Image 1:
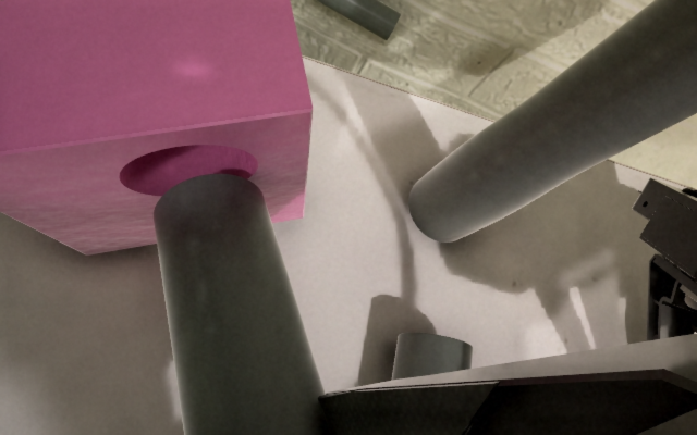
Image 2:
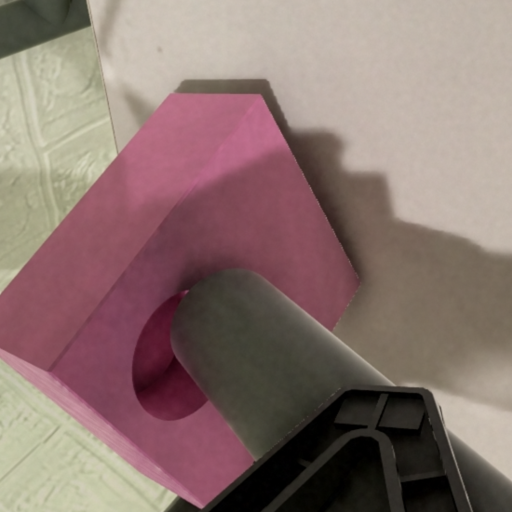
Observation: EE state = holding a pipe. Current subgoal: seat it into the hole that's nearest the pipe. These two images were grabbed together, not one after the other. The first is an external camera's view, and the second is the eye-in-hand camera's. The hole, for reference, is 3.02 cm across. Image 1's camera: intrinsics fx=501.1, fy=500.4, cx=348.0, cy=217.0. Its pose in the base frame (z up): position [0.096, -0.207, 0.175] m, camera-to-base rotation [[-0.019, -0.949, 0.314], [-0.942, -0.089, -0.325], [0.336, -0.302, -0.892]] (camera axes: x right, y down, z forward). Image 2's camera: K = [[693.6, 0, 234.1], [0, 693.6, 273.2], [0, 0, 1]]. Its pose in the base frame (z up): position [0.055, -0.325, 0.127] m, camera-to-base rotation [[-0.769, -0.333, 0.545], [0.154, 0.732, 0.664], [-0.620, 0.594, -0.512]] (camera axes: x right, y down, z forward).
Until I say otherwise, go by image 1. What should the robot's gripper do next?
Swing the pipe's tail end 3° to the left and 22° away from the viewer, pivoting on its leading end. Shift the pipe 0.003 m to the left and 0.009 m toward the viewer. Then guide it straight in.
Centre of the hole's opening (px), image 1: (191, 173)
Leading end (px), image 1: (210, 210)
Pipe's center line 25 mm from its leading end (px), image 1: (230, 298)
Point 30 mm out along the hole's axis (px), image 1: (210, 303)
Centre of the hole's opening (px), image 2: (185, 355)
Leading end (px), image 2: (225, 322)
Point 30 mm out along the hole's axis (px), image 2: (288, 395)
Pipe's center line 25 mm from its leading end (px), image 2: (280, 379)
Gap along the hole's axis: 0.006 m
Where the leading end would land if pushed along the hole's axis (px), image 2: (205, 316)
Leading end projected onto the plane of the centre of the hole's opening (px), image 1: (207, 186)

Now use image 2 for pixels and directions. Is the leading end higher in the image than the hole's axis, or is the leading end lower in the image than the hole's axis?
Higher
